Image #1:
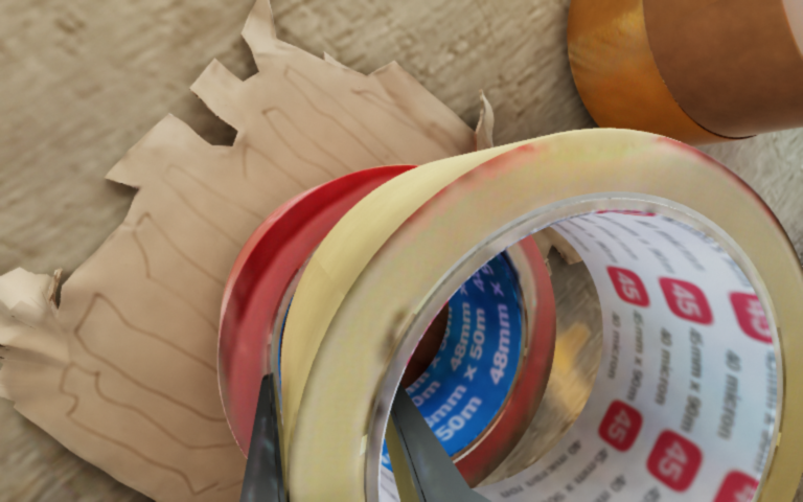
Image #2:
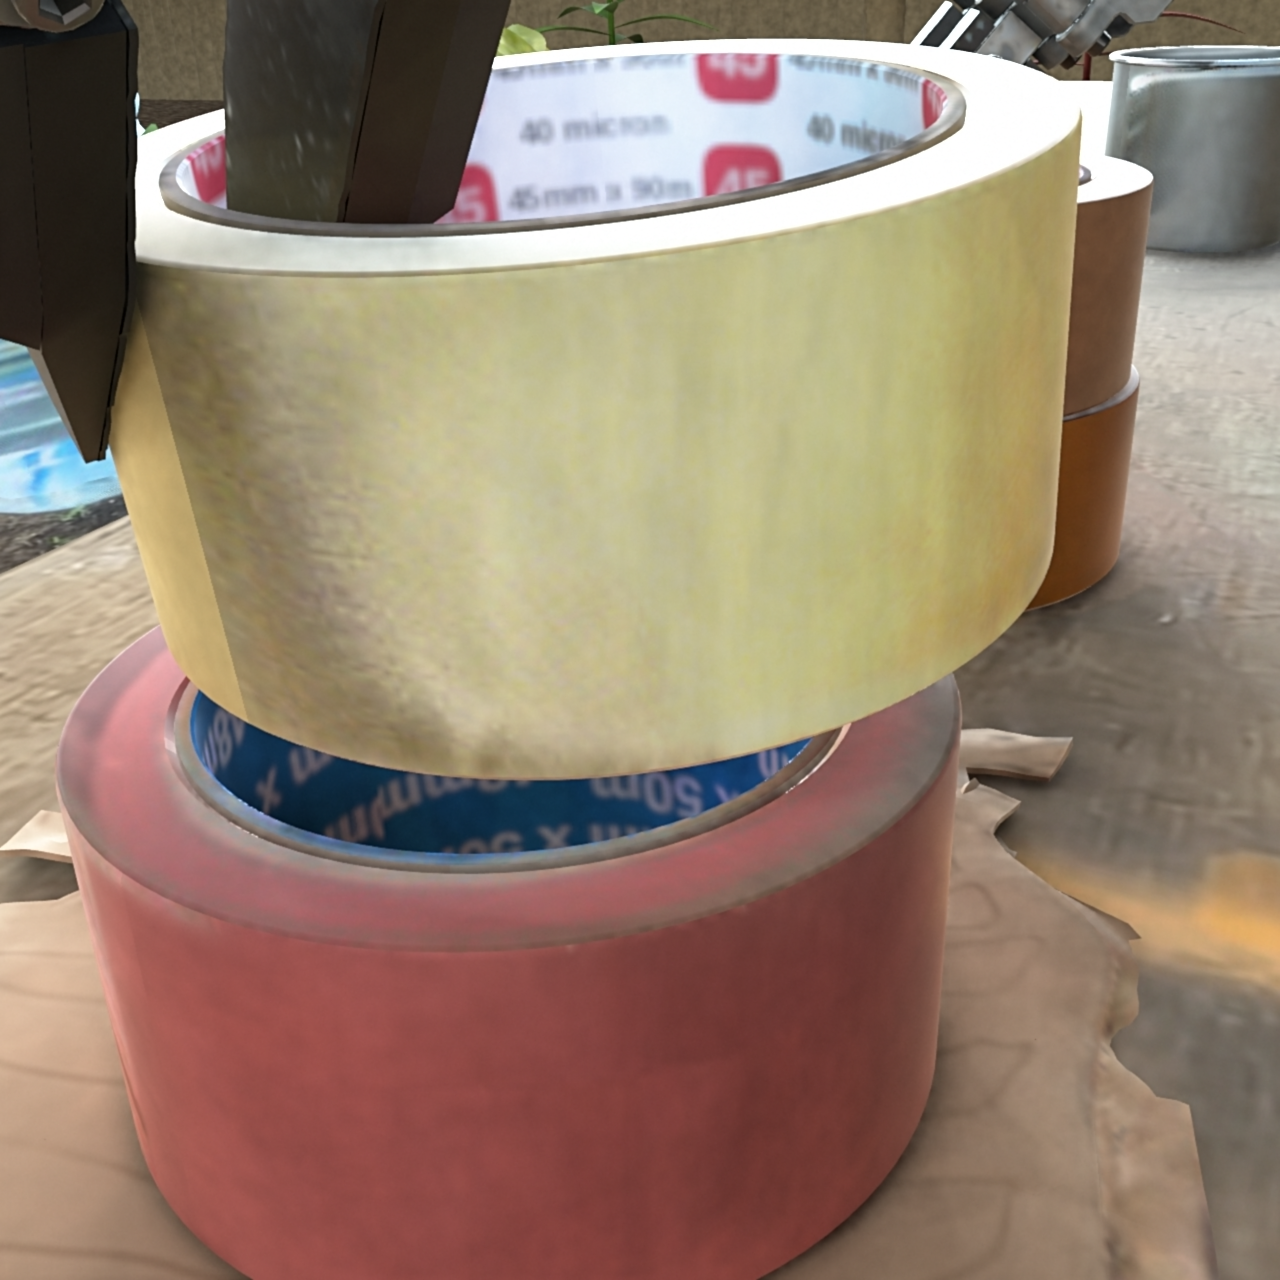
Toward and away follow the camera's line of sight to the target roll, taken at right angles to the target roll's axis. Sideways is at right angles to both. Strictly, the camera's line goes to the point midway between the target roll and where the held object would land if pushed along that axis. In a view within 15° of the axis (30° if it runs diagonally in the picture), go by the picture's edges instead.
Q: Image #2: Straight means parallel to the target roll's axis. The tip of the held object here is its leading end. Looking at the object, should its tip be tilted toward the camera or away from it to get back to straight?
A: toward
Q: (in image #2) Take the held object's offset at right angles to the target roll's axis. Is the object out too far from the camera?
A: Yes
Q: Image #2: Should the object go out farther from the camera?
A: No
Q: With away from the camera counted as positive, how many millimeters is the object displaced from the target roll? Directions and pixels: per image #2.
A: 6.5 mm
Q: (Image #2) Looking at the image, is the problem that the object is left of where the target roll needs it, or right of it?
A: It's right of it.
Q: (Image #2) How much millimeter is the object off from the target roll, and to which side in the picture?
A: 11.3 mm to the right
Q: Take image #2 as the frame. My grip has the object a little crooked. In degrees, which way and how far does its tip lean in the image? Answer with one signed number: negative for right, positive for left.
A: -3°
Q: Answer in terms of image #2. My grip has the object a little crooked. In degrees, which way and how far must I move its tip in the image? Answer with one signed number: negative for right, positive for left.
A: 3°
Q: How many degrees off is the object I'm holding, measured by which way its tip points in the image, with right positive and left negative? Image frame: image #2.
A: 3°
